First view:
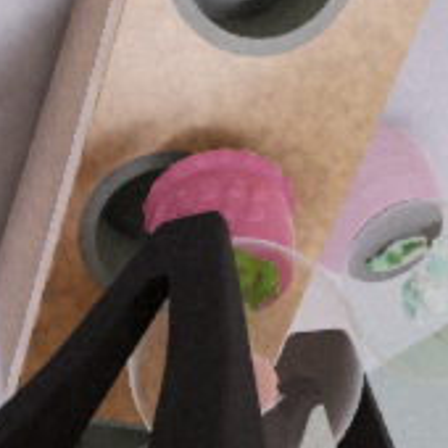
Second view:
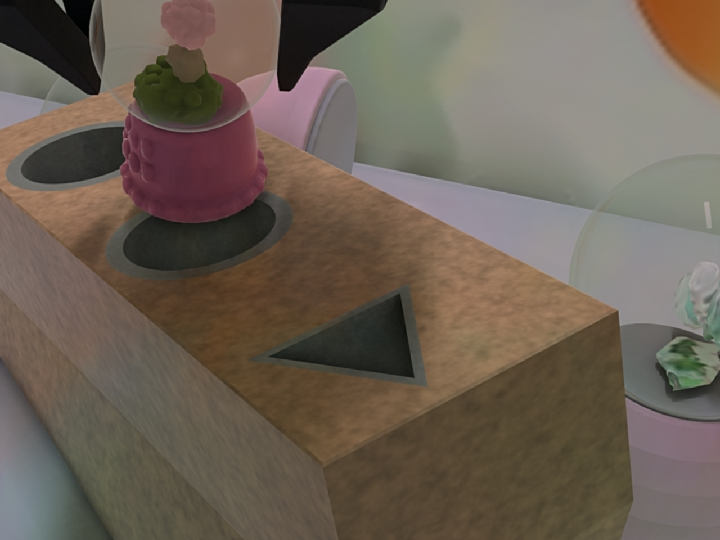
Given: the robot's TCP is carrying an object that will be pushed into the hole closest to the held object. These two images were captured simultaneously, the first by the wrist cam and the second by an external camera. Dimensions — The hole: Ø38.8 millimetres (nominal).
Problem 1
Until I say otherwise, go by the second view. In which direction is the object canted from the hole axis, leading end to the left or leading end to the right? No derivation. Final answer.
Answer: left
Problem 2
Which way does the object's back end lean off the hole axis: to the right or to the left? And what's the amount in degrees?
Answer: 8.3° right
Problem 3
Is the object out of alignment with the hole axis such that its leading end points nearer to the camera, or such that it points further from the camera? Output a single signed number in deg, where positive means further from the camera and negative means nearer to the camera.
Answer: 15.9
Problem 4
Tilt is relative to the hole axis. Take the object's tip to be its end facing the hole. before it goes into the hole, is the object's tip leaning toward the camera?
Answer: no
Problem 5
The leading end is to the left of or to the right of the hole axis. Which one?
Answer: right
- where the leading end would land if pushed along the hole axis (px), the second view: [200, 203]
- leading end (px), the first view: [218, 204]
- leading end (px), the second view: [194, 179]
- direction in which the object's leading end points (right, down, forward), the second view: [-0.04, 0.74, 0.68]
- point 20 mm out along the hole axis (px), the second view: [181, 158]
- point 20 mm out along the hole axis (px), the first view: [178, 275]
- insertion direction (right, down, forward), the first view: [-0.15, -0.35, 0.92]
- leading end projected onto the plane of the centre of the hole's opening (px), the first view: [213, 193]
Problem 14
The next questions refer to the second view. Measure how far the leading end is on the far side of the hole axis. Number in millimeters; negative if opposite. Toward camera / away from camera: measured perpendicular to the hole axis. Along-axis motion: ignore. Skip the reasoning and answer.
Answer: 16.3
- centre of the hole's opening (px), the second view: [199, 231]
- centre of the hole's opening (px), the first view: [169, 235]
